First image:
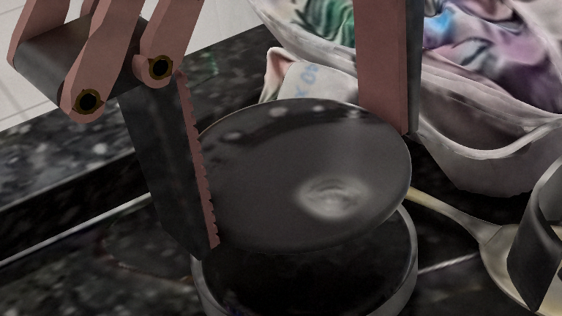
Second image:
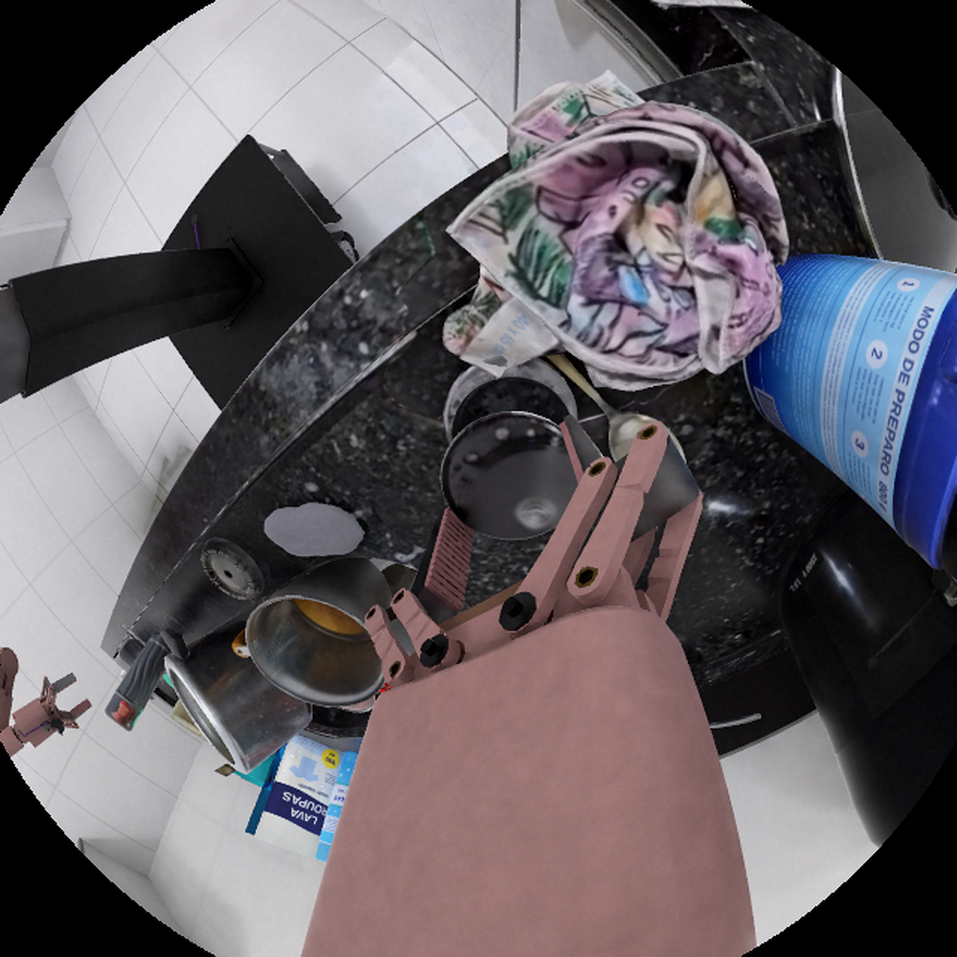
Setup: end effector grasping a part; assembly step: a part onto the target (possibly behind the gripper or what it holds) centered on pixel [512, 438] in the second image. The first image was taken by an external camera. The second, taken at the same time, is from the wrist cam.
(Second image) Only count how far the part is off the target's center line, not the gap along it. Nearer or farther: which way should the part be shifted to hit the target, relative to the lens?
Nearer

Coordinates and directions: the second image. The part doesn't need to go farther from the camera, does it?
No, it doesn't.

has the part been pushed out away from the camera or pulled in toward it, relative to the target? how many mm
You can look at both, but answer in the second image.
pushed out away from the camera, 6.3 mm
